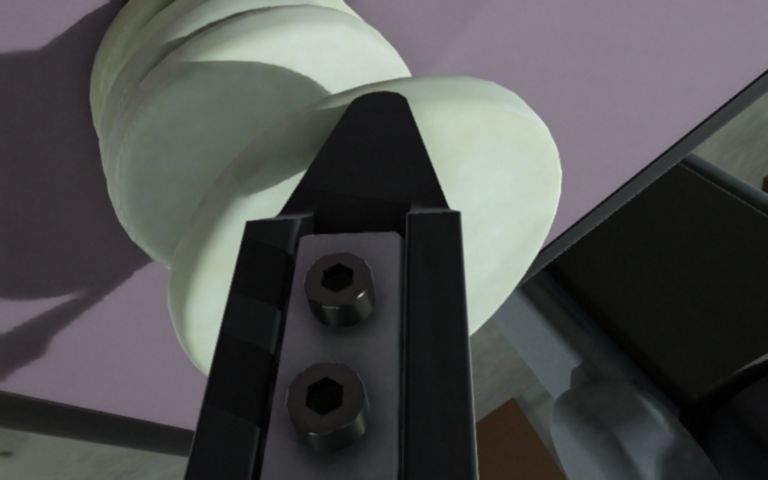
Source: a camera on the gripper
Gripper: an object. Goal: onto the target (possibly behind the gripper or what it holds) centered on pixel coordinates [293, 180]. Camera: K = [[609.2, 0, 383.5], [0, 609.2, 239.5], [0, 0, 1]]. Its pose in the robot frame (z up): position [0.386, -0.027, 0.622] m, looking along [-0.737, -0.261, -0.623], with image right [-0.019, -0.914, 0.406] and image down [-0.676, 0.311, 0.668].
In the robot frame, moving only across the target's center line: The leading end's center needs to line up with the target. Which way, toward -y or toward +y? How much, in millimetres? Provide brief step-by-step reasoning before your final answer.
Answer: Move to the right ≈ -7.9 mm, along [0.27, -0.96, 0.00]
Move further from the camera ≈ 5.2 mm, along [-0.96, -0.27, 0.00]
y: -7.9 × -0.96 + 5.2 × -0.27 = 6.2 mm
Final answer: +y, 6.2 mm

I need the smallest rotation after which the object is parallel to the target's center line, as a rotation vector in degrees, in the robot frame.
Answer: [-1, 0, 0]

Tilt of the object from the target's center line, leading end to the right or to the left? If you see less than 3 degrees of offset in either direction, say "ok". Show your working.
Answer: Leading end at [373, 248]
10 mm back along its center line: [396, 285]
If it were straight, that would be at [395, 286]
The difference has a component of 1.3 px to the right
At about 5.55 px/mm, that's 1.3 / 5.55 = 0.2 mm
Its back end leans asin(0.2 / 10) = 1° that way, so its leading end points to the left
Final answer: ok

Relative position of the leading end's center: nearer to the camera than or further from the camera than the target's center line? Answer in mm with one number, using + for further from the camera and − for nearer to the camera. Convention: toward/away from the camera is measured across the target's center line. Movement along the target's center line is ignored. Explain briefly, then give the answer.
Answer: Leading end at [373, 248], target at [293, 180]
Gap along the axis ≈ 32.8 mm
Pushed straight on, it lands at [315, 149]
Its miss has a component of 17.5 px nearer to the camera
Scale that way ≈ 3.34 px/mm
Offset = 17.5 / 3.34 = 5.2 mm
Final answer: -5.2

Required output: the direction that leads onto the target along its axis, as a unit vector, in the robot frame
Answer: [0.00, 0.00, -1.00]

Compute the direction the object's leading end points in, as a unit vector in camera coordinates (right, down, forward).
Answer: [-0.43, -0.66, 0.62]
